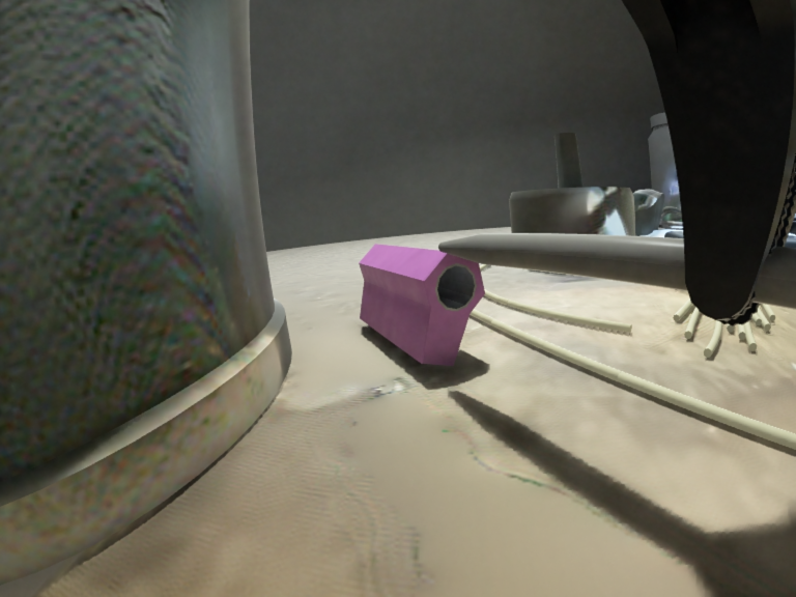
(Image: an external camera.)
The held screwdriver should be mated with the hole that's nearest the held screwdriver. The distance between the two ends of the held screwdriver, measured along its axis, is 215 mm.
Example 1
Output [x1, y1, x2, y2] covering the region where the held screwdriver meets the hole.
[350, 140, 550, 340]
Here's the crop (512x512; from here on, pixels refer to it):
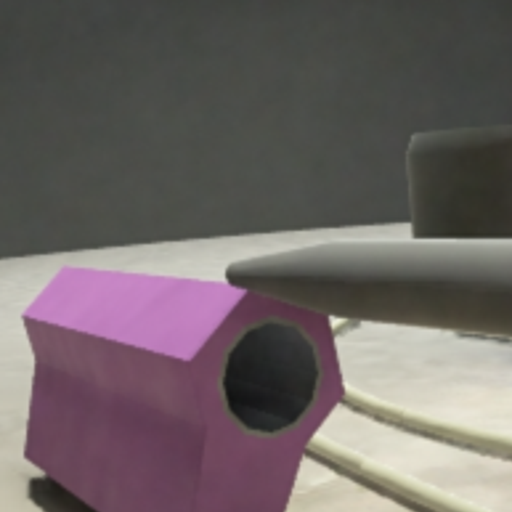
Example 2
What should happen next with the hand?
Move the held screwdriver 9 mm toward the bottom of the picture and 6 mm further from the camera. Then guide it straight in.
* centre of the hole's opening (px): (271, 377)
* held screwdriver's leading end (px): (236, 274)
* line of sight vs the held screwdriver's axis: 31 degrees
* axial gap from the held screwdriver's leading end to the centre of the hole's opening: 1 mm
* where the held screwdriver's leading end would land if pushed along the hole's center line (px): (231, 273)
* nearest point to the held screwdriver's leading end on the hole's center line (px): (277, 379)
